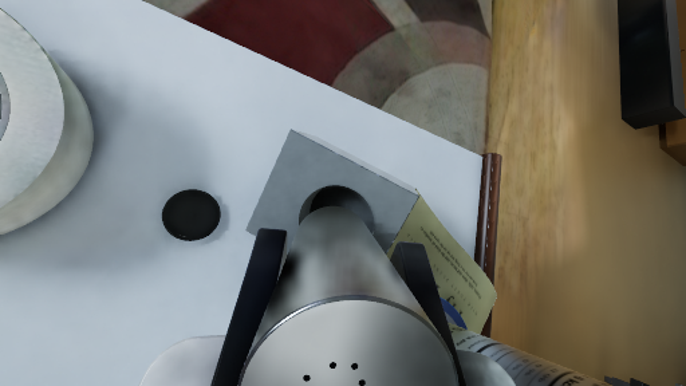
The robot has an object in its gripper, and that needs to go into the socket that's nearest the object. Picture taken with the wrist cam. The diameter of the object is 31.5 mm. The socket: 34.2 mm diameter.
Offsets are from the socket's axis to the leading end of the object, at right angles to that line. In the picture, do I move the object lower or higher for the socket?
Move it higher in the picture.
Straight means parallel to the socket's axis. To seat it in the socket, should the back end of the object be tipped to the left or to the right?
left
